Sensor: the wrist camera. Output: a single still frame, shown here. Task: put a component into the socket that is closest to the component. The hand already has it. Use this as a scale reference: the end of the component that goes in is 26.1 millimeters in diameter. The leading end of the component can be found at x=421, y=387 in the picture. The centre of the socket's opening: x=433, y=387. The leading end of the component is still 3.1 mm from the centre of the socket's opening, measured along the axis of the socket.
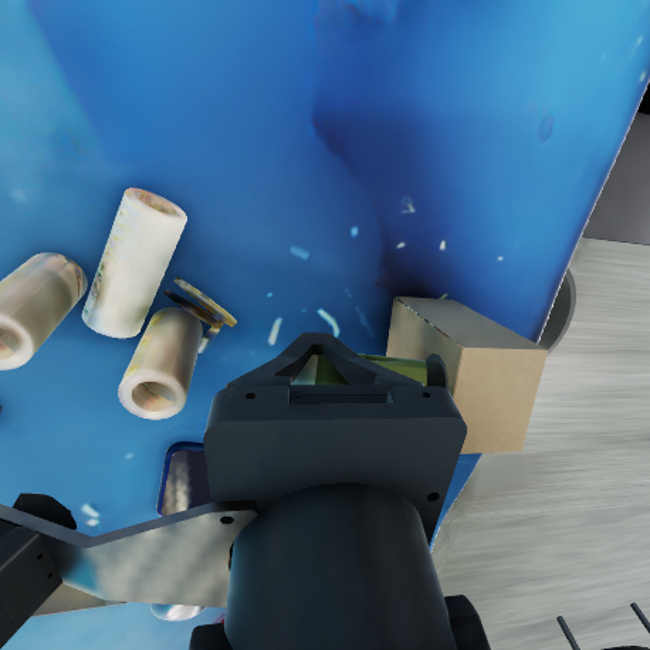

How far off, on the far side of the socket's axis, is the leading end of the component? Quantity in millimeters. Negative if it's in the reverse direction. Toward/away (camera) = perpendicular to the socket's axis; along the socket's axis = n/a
+6.9
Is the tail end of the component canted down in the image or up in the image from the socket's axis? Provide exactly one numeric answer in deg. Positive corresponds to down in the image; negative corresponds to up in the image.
-6
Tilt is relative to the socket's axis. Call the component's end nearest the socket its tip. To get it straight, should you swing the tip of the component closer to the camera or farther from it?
farther
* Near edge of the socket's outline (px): x=446, y=387
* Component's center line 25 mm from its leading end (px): x=370, y=381
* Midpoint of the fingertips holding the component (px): x=314, y=359
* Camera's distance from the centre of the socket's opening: 19.7 cm
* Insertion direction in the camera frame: [0.96, 0.02, 0.28]
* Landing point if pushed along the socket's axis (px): x=427, y=387
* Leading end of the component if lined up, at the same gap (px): x=427, y=387
